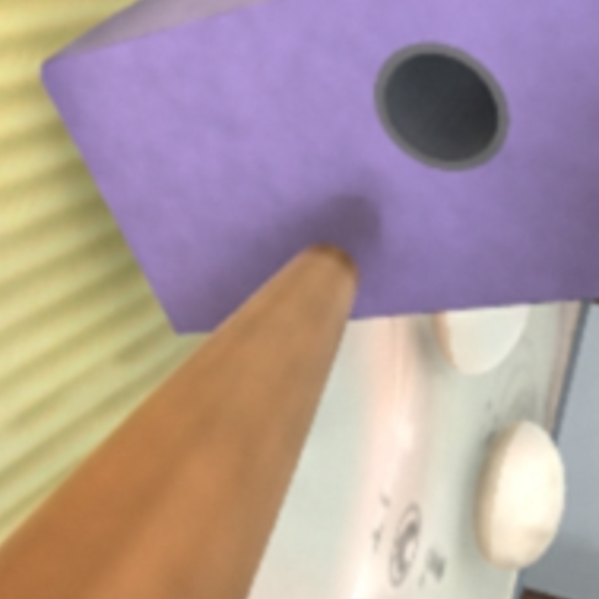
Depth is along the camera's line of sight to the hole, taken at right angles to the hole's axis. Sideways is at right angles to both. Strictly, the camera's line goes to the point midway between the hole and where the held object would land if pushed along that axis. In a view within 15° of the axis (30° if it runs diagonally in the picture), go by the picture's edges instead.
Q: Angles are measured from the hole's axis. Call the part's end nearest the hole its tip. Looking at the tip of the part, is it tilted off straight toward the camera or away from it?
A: Away

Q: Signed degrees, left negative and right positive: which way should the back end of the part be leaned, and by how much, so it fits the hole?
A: -3°

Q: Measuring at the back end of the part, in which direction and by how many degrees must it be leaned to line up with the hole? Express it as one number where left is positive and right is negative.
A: +3°

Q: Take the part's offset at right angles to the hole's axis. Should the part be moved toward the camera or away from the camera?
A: toward the camera
